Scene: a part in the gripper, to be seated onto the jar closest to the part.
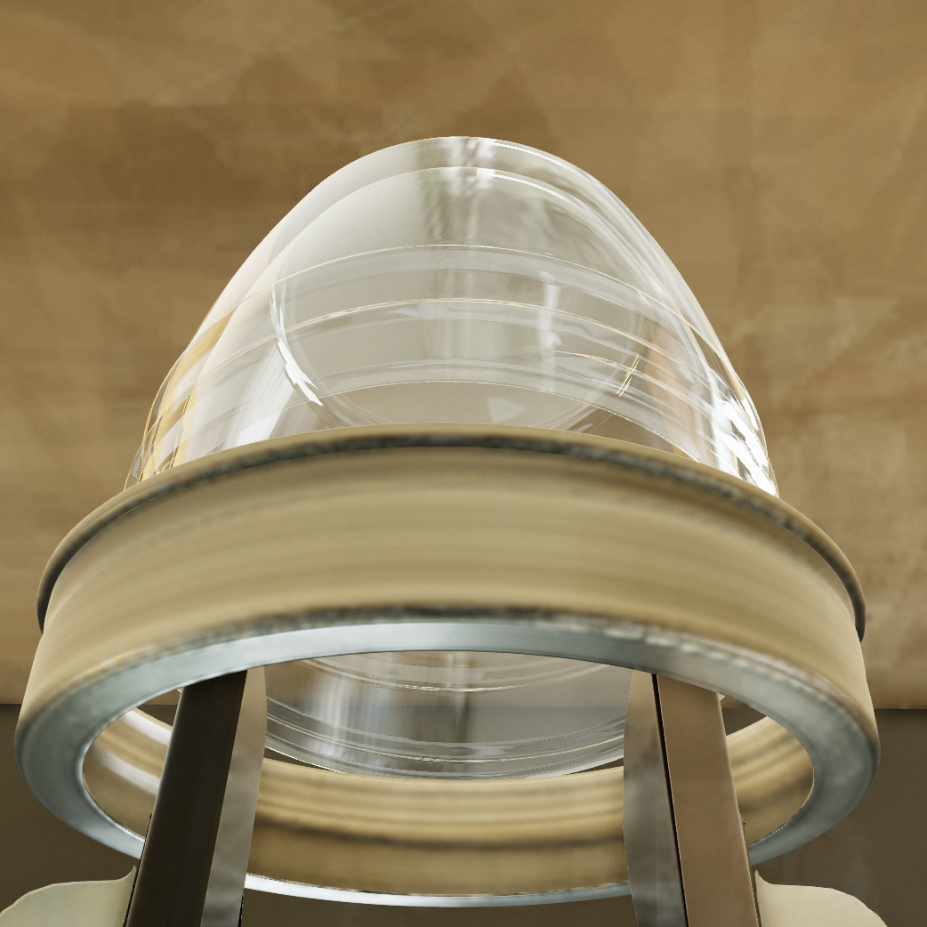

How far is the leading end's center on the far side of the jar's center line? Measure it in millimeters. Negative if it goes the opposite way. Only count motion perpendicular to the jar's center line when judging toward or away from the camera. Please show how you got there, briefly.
Leading end at [456, 648], jar at [452, 614]
Gap along the axis ≈ 13.6 mm
Pushed straight on, it lands at [459, 554]
Its miss has a component of 59.9 px closer to the camera
Scale that way ≈ 5.23 px/mm
Offset = 59.9 / 5.23 = 11.5 mm
So: -11.5
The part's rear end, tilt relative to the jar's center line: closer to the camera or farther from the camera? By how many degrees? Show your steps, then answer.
If it were straight, the part would be seen about 54° from end-on
It's seen about 65° from end-on
Its rear end leans 65 - 54 = 11° farther from the camera, so its leading end points closer to the camera
So: farther, 11 degrees
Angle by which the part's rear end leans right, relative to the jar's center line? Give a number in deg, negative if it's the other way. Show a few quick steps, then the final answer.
Leading end at [456, 648]
10 mm back along its center line: [454, 736]
If it were straight, that would be at [454, 727]
The difference has a component of 0.6 px right
At about 9.5 px/mm, that's 0.6 / 9.5 = 0.1 mm
Its rear end leans asin(0.1 / 10) = 1° that way, so its leading end points left
So: 1
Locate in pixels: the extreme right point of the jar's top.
[778, 622]
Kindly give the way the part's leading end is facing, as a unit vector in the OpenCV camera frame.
[-0.01, -0.79, 0.62]
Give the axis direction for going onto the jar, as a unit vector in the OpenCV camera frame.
[-0.01, -0.65, 0.76]
